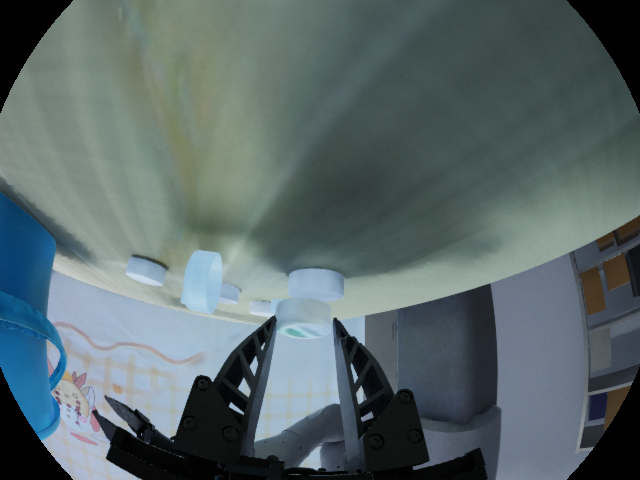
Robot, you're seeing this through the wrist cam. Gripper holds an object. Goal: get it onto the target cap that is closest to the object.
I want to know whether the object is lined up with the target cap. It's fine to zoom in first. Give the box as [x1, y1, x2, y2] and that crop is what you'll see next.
[240, 250, 370, 380]
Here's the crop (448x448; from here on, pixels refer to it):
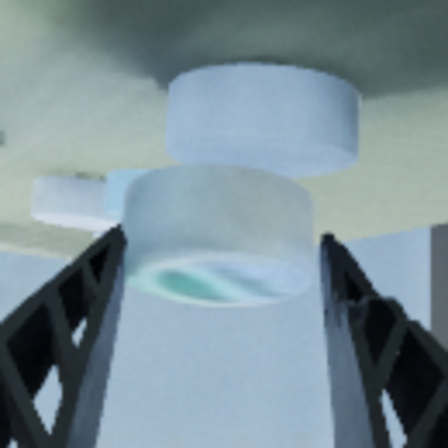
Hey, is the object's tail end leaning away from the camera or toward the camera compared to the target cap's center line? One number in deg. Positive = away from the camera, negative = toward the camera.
-14
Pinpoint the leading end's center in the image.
[219, 202]
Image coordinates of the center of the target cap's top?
[261, 161]
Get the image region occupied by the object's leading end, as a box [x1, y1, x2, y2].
[125, 162, 313, 234]
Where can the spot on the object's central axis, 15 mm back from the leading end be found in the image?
[215, 284]
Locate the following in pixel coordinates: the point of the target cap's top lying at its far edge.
[258, 178]
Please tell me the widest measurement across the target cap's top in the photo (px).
192 px
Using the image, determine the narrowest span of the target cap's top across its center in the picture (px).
39 px
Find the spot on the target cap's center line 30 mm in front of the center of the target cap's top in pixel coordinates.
[253, 332]
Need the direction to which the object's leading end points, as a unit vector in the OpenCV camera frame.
[0.02, -0.78, 0.63]
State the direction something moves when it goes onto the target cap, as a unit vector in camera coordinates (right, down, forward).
[0.04, -0.90, 0.43]
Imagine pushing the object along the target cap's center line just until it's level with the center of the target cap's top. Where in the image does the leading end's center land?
[221, 159]
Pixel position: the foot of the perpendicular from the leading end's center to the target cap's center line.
[259, 204]
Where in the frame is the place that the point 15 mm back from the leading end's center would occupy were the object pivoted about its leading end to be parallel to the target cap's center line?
[214, 287]
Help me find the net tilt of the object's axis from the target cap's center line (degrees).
14 degrees
